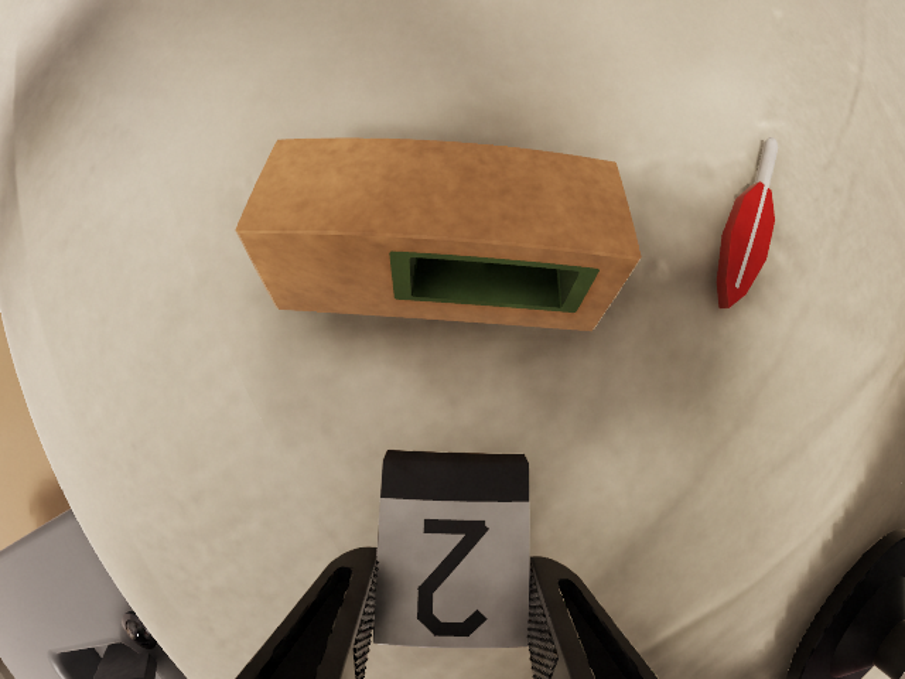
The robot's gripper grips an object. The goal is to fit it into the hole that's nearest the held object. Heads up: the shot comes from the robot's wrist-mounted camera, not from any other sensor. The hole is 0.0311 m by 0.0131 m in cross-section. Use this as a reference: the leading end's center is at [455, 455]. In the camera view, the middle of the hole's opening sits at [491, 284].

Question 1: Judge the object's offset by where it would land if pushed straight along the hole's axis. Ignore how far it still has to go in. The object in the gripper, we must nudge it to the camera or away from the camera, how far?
To the camera, 11.3 mm.

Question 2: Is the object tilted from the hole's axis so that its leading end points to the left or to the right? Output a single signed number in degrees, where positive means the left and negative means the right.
1

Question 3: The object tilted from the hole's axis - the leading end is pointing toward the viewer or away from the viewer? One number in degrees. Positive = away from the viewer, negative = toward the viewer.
0

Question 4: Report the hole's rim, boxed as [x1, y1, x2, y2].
[409, 257, 580, 308]

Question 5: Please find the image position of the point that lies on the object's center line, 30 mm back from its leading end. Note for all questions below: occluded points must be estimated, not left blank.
[451, 617]

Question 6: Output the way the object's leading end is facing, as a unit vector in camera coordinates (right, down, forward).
[0.03, -0.89, 0.46]

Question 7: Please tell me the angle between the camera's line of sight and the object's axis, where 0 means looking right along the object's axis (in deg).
78°

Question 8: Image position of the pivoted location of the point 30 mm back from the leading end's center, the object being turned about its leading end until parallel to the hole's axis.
[447, 617]

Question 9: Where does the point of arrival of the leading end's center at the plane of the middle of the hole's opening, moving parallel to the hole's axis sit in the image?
[462, 313]
